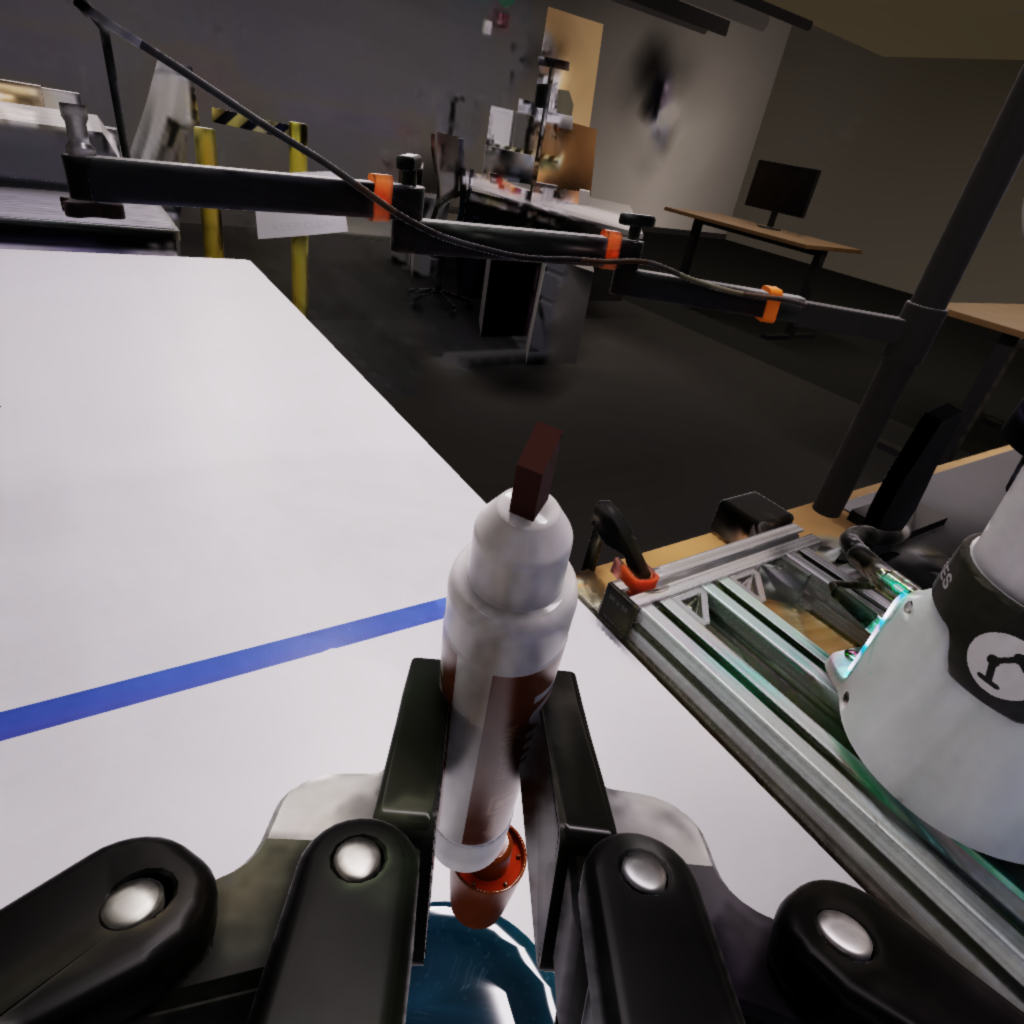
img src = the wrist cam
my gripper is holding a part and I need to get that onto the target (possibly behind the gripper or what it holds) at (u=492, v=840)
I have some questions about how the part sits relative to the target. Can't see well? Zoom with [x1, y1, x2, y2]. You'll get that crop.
[340, 710, 580, 950]
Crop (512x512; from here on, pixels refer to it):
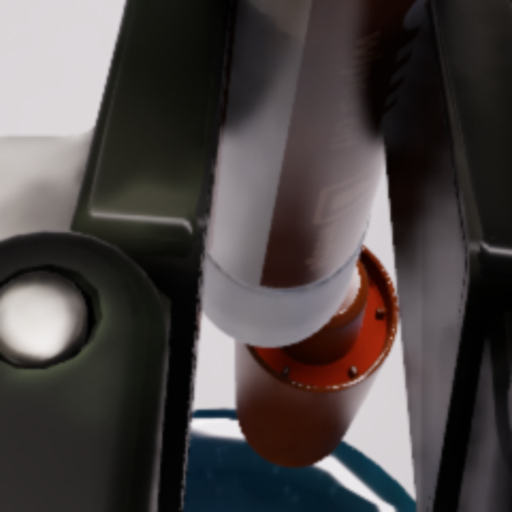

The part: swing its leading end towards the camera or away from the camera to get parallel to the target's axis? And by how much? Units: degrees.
towards, 12 degrees

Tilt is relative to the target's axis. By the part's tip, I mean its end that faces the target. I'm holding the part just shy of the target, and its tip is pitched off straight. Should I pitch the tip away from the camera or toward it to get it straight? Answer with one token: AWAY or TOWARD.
TOWARD

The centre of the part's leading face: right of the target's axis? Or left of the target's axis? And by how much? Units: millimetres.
left, 6 mm

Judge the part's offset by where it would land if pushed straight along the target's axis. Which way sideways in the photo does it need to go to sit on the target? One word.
right

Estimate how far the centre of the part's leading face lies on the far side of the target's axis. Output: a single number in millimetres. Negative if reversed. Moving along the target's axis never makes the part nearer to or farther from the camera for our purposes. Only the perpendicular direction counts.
-4
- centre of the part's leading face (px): (270, 255)
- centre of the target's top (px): (324, 278)
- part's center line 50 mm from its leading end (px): (312, 36)
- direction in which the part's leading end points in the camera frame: [-0.12, 0.71, 0.69]
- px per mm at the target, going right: 8.9
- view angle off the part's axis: 19 degrees

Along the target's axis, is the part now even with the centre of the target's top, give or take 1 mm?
no
